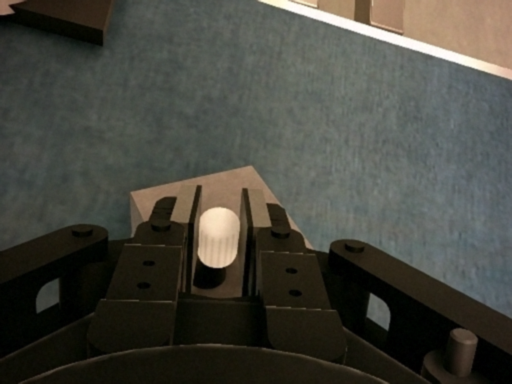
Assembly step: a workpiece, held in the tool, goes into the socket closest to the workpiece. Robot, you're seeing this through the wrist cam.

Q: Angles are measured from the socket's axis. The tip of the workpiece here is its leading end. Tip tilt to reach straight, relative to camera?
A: 7° toward the camera.
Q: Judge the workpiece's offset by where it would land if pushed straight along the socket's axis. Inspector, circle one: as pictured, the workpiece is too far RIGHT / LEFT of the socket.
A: Right
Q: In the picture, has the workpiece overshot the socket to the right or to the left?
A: It has overshot to the right.
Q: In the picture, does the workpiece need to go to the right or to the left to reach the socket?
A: It needs to go to the left.
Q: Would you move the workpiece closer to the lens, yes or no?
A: Yes
